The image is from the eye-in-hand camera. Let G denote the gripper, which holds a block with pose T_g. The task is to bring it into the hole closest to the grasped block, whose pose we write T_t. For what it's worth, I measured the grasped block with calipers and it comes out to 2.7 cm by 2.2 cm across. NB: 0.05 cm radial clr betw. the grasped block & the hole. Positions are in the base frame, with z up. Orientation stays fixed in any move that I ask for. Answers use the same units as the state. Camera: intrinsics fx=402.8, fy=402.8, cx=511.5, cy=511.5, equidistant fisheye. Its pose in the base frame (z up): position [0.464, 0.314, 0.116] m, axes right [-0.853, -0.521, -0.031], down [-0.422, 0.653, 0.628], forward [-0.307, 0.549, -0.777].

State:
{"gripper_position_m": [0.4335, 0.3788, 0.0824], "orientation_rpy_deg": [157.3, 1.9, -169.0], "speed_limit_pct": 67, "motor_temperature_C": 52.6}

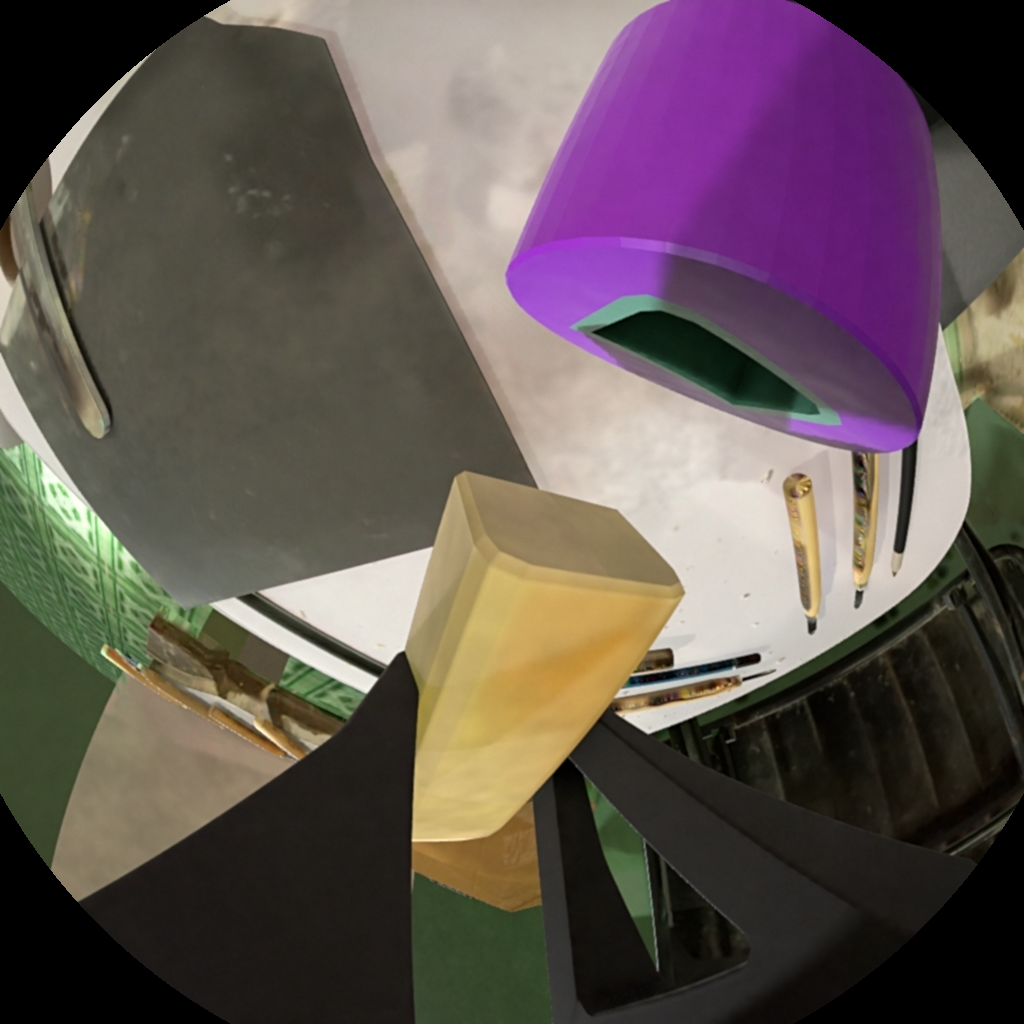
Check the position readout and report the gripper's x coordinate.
0.4335 m
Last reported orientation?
[157.3, 1.9, -169.0]
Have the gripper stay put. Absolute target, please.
[0.4335, 0.3788, 0.0824]
